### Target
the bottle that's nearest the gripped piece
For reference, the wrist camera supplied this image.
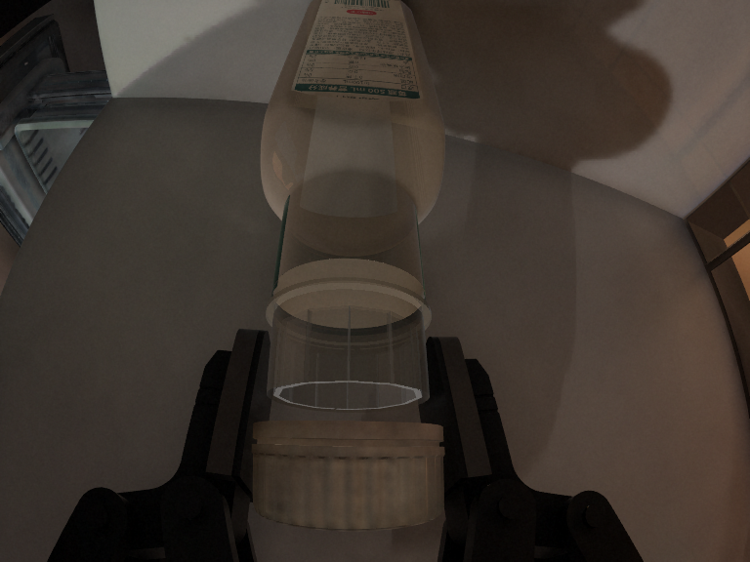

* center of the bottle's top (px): [347, 398]
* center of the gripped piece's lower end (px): [348, 430]
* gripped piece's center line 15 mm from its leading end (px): [348, 497]
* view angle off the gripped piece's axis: 85°
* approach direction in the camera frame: [-0.02, -0.87, 0.49]
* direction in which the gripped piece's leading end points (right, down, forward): [-0.02, -0.88, 0.47]
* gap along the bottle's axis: 8 mm
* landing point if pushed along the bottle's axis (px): [348, 394]
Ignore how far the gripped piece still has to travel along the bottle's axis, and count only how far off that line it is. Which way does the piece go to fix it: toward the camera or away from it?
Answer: Away from the camera, 5 mm.
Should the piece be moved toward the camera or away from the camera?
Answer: away from the camera
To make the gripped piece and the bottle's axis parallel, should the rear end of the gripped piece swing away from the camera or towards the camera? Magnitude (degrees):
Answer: towards, 1°
